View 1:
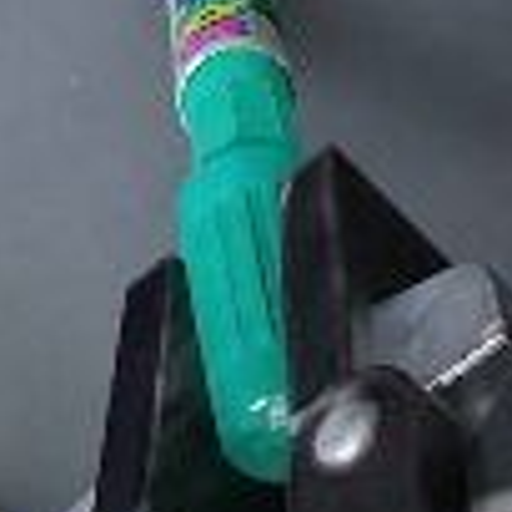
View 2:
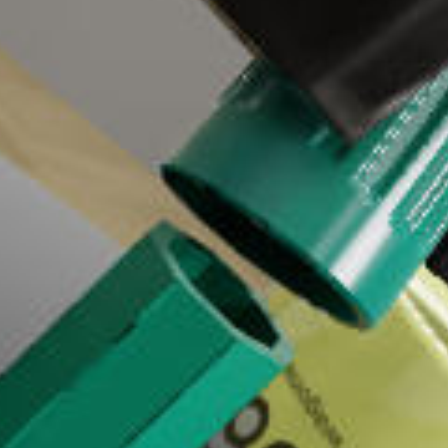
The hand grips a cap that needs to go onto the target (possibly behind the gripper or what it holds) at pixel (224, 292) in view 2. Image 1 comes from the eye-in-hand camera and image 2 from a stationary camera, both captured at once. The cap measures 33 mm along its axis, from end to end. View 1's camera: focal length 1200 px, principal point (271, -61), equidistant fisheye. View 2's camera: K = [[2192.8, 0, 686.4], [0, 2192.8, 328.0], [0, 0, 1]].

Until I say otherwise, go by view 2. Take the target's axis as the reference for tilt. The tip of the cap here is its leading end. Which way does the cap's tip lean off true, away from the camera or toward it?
Toward
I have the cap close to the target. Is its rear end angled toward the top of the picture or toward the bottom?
Top
